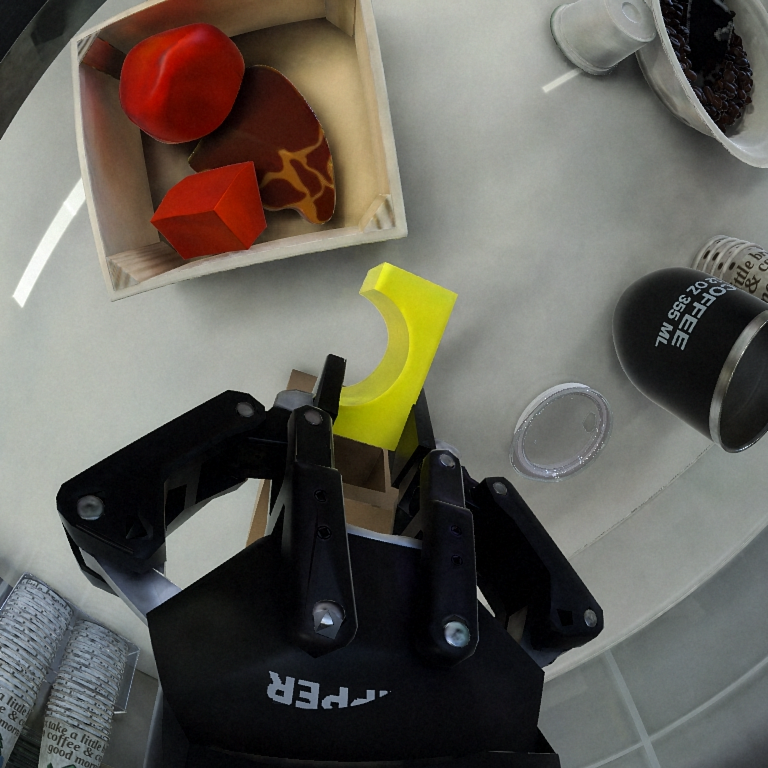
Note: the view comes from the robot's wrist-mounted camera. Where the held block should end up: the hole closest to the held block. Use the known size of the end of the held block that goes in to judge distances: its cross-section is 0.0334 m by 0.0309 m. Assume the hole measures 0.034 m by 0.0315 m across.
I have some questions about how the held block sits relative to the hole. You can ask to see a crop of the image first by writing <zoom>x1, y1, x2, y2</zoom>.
<zoom>80, 270, 450, 640</zoom>
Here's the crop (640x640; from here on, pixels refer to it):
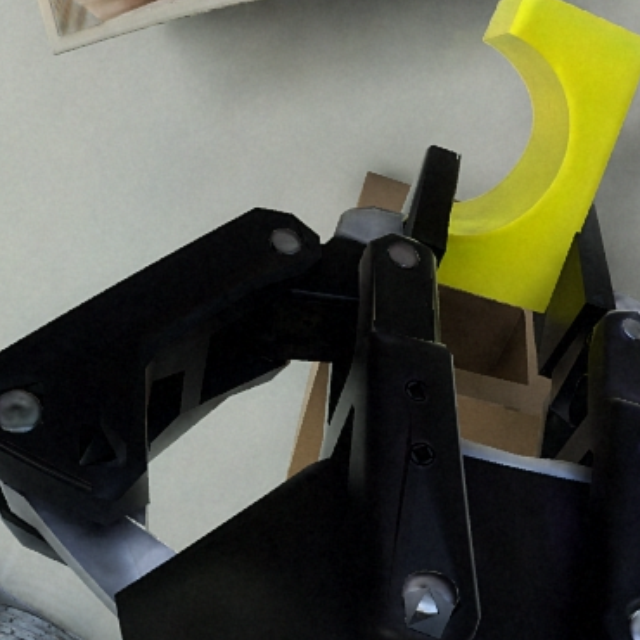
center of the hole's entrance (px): (474, 331)
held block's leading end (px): (475, 276)
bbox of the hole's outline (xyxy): [415, 282, 528, 383]
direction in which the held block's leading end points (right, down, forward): [-0.37, 0.93, 0.08]
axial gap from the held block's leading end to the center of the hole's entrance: 22.3 mm
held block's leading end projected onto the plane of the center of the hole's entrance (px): (443, 350)
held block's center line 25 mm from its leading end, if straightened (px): (517, 181)

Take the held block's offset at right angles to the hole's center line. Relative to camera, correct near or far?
Far

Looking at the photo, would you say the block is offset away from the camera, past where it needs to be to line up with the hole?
No

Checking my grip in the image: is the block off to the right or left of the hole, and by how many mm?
Left, 5.0 mm

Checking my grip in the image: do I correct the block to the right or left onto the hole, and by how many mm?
Right, 5.0 mm

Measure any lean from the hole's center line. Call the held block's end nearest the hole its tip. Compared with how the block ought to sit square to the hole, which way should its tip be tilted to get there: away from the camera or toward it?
Away from the camera
